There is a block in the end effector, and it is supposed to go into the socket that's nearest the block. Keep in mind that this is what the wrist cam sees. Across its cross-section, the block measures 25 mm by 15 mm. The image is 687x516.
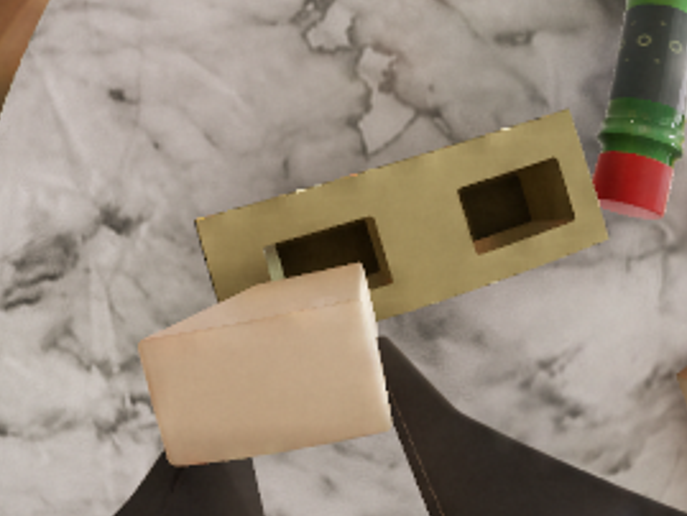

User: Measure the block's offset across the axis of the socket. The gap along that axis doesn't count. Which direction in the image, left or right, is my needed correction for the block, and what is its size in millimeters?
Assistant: Right, 3.0 mm
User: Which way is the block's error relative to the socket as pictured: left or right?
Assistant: Left
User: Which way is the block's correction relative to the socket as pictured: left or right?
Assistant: Right
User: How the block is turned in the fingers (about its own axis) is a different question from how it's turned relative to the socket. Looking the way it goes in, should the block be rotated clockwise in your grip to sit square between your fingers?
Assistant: No
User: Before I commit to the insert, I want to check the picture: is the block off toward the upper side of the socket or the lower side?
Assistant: It's off toward the lower side in the picture.
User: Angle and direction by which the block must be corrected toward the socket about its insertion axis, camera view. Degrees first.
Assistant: 3.4° counterclockwise
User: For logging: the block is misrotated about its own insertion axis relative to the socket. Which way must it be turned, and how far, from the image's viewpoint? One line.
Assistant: counterclockwise 3.4 degrees
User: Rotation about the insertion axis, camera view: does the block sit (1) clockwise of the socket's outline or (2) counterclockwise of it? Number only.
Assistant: 1
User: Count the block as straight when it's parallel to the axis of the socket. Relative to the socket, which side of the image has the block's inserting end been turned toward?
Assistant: Right
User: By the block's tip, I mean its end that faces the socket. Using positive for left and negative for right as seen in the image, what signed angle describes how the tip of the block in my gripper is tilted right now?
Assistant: -3.4°
